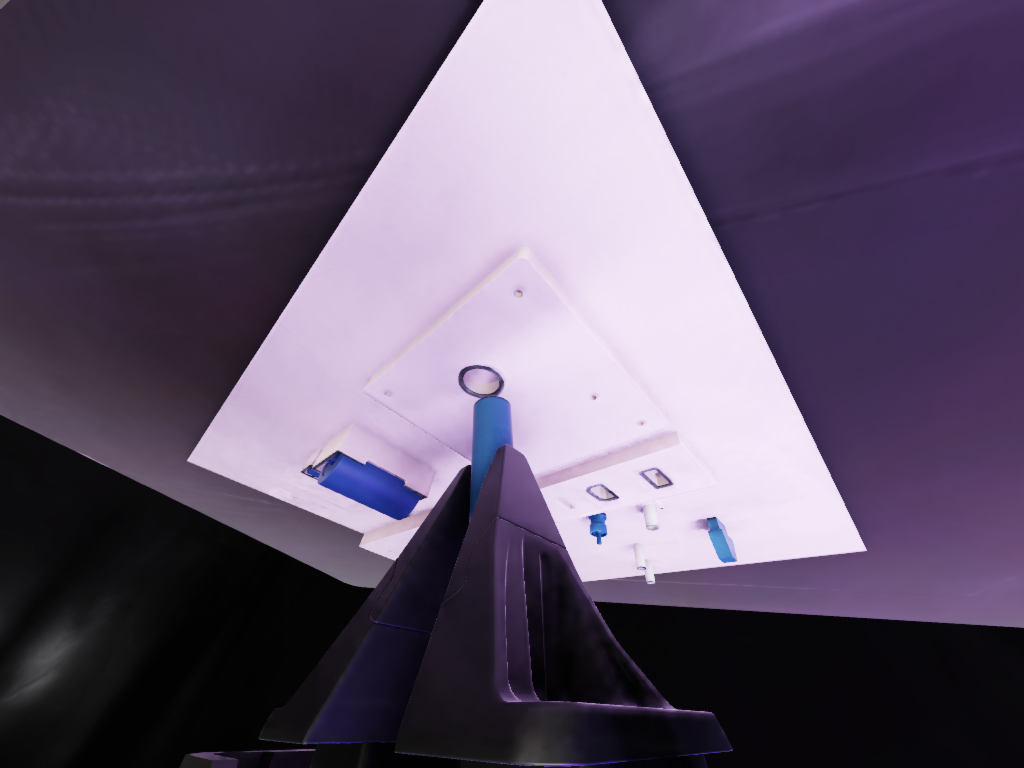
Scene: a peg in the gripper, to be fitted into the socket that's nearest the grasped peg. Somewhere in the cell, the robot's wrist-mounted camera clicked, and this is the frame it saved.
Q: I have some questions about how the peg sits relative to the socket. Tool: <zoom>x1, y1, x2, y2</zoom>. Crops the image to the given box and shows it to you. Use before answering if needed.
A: <zoom>450, 340, 590, 480</zoom>
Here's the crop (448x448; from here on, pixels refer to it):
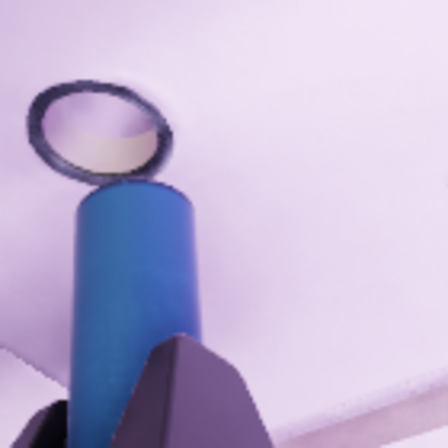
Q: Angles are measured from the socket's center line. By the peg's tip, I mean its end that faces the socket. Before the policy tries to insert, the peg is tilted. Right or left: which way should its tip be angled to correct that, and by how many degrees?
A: Right, 10 degrees
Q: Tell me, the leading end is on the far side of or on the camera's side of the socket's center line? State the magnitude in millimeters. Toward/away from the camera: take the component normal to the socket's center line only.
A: Camera's side, 4.6 mm
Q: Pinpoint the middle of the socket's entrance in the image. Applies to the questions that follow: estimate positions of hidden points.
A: (99, 136)
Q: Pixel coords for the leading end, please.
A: (135, 215)
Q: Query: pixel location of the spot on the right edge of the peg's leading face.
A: (194, 220)
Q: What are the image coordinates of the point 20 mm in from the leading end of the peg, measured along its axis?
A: (137, 347)
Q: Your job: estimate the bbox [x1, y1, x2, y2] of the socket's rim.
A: [41, 92, 157, 176]
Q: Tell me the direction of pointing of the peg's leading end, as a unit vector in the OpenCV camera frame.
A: [-0.05, -0.74, 0.67]
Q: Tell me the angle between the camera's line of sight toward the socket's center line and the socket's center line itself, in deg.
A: 46°
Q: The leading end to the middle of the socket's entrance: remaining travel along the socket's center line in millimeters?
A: 17.0 mm
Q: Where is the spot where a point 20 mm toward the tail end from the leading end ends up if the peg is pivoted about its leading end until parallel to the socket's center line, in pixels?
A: (108, 342)
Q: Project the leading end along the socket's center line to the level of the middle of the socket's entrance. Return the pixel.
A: (154, 125)
